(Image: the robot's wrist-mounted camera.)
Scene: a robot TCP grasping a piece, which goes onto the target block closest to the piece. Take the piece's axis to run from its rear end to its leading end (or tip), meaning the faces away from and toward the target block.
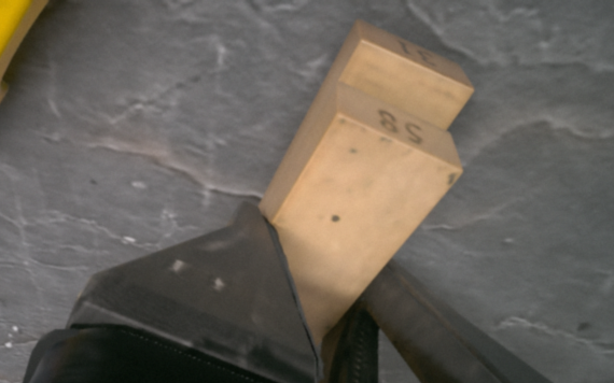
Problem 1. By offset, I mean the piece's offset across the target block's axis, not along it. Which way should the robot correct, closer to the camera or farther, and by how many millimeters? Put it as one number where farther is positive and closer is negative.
-4.5 mm
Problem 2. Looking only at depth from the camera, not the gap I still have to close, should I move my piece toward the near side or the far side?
Toward the near side.
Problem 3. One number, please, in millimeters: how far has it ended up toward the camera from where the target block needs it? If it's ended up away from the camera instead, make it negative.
-4.5 mm
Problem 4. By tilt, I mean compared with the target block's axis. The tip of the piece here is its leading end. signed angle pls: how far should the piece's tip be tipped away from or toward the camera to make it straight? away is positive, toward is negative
+2°
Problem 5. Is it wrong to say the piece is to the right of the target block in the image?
Yes
